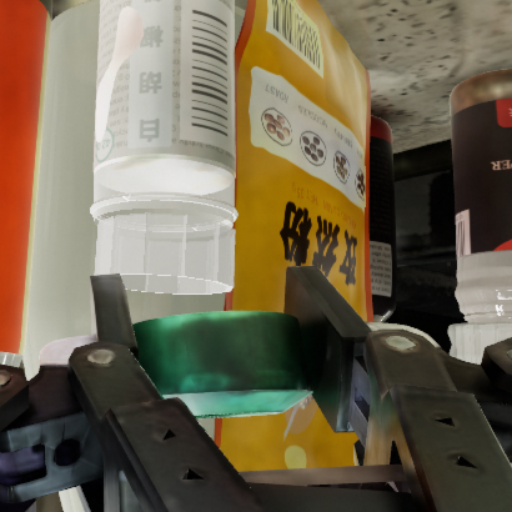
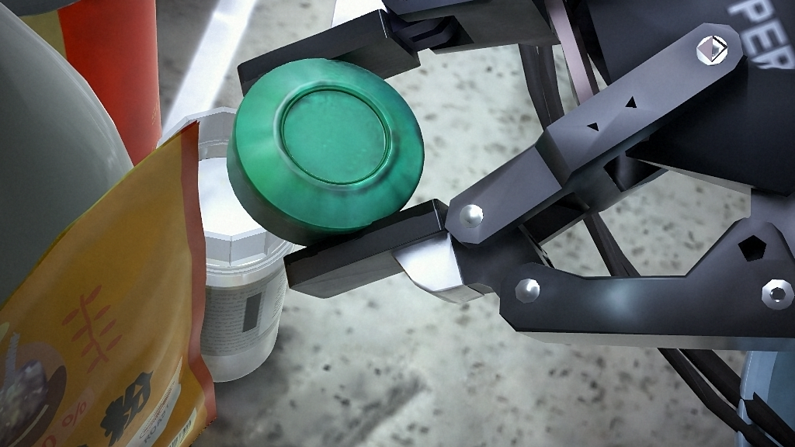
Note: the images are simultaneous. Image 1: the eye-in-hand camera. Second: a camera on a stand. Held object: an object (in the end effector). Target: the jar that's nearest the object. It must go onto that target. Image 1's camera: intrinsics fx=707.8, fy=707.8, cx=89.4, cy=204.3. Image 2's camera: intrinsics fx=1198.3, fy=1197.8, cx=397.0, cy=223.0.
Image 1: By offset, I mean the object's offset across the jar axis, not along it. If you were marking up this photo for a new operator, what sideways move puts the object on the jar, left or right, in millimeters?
Left, 11.2 mm

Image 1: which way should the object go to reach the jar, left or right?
left

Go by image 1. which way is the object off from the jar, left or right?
right

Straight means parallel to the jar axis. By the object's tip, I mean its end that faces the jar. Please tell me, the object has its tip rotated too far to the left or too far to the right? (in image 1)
Too far to the left.

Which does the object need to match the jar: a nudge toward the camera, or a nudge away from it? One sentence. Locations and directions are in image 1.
It needs a nudge away from the camera.

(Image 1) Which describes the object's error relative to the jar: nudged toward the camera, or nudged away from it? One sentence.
It's nudged toward the camera.

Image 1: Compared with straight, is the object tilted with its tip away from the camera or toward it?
It's tilted with its tip away from the camera.
